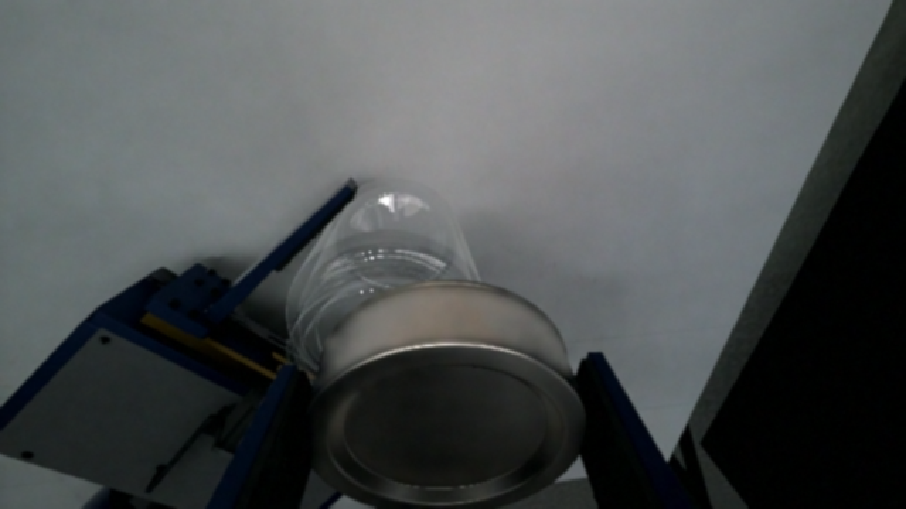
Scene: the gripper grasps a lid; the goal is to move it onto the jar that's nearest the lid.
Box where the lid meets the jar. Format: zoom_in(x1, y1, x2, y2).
zoom_in(210, 39, 680, 509)
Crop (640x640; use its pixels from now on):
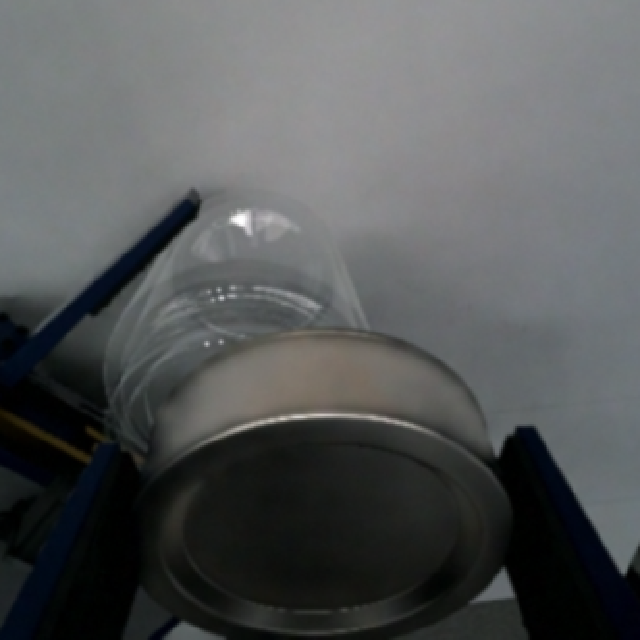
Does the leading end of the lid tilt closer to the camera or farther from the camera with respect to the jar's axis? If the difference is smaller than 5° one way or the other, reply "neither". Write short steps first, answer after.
If it were straight, the lid would be seen about 48° from end-on
It's seen about 50° from end-on
Its tail end leans 50 - 48 = 2° farther from the camera, so its leading end points closer to the camera
=> neither
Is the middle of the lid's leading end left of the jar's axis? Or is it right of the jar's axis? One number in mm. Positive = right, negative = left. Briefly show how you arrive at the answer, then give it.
Leading end at [321, 463], jar at [241, 448]
Gap along the axis ≈ 6.4 mm
Pushed straight on, it lands at [318, 441]
Its miss has a component of 76.8 px right
Scale that way ≈ 4.31 px/mm
Offset = 76.8 / 4.31 = 17.8 mm
=> 17.8
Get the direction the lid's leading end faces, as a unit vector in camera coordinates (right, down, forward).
[-0.04, -0.48, 0.88]
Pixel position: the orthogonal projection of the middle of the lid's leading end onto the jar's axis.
[239, 471]
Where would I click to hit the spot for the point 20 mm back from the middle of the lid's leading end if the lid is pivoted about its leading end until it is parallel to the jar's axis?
[331, 551]
